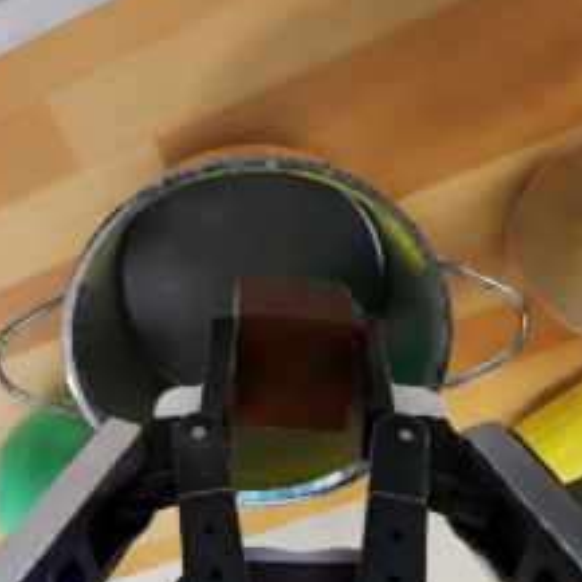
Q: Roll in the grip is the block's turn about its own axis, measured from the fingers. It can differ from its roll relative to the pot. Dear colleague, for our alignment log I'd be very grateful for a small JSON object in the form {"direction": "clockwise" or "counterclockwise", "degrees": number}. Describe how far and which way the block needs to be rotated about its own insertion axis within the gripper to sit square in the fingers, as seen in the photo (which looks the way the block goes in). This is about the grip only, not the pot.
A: {"direction": "counterclockwise", "degrees": 9}
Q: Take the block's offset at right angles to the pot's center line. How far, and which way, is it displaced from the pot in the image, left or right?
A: 11 mm right
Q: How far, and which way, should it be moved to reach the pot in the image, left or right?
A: 11 mm left
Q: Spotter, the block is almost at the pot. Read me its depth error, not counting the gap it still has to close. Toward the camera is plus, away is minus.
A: +8 mm
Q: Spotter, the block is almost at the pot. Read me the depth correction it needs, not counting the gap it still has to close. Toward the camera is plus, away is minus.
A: -8 mm
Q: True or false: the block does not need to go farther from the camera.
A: False
